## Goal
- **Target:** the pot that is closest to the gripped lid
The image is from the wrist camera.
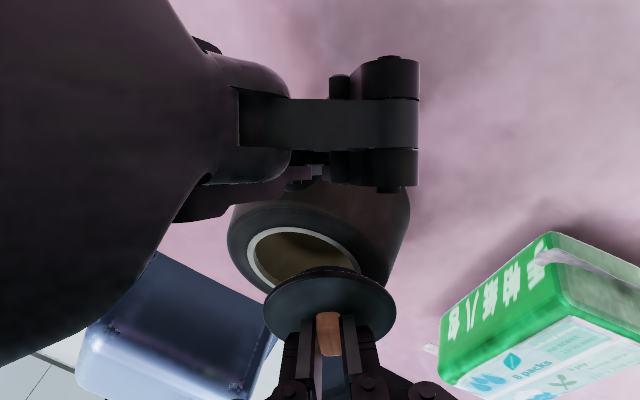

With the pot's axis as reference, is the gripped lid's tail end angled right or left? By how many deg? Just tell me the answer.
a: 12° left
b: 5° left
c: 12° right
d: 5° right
c

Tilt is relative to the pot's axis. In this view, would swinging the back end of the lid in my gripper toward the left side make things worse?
No

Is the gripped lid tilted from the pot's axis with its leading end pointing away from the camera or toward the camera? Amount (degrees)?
5° away

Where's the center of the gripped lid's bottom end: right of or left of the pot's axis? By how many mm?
16 mm right

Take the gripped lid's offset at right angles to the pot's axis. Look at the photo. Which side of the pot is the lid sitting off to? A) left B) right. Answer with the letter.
B

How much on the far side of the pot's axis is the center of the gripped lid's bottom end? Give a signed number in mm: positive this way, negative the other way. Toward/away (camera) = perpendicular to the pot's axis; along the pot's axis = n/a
-6

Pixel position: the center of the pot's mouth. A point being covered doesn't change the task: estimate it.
(303, 268)

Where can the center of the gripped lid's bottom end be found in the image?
(329, 294)

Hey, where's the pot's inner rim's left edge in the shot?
(253, 252)

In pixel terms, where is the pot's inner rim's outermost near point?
(311, 235)

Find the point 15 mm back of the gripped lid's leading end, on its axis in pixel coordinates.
(329, 321)

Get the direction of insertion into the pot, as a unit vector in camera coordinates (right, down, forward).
[0.23, -0.67, 0.70]

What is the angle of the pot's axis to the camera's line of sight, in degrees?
55

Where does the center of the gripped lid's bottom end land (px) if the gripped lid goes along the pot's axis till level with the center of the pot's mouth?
(335, 271)

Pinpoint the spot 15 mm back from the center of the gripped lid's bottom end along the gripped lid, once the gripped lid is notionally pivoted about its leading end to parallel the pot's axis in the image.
(322, 321)
